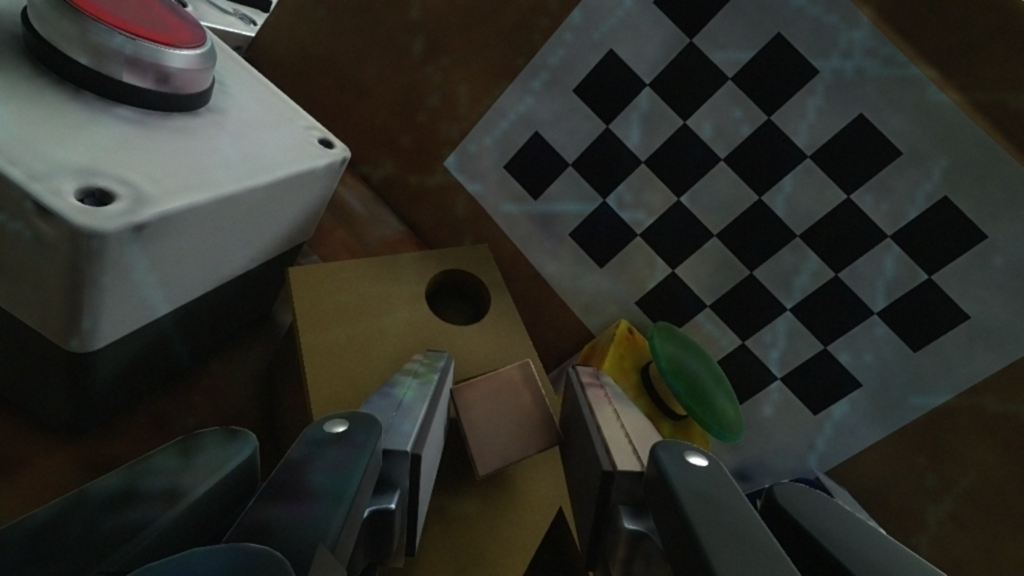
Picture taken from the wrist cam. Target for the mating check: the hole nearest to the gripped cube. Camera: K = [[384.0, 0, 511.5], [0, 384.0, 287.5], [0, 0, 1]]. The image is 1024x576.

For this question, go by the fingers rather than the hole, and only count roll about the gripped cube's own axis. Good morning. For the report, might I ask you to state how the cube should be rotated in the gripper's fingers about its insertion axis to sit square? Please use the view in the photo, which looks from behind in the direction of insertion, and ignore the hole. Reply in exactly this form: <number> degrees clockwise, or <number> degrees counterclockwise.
26 degrees clockwise
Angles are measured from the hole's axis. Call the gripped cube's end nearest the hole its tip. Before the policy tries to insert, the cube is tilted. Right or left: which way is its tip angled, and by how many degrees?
Right, 13 degrees
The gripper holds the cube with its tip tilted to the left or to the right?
The tip is tilted to the right.
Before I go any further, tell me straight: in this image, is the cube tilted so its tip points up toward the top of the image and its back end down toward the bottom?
Yes
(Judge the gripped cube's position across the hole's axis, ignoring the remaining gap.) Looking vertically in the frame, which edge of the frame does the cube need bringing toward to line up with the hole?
The top edge
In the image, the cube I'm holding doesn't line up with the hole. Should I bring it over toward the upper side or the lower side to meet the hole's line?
upper
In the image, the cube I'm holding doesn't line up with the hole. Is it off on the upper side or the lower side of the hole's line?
lower
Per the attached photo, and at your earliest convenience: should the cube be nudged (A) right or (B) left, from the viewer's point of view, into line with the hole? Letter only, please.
A
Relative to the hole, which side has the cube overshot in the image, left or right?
Left
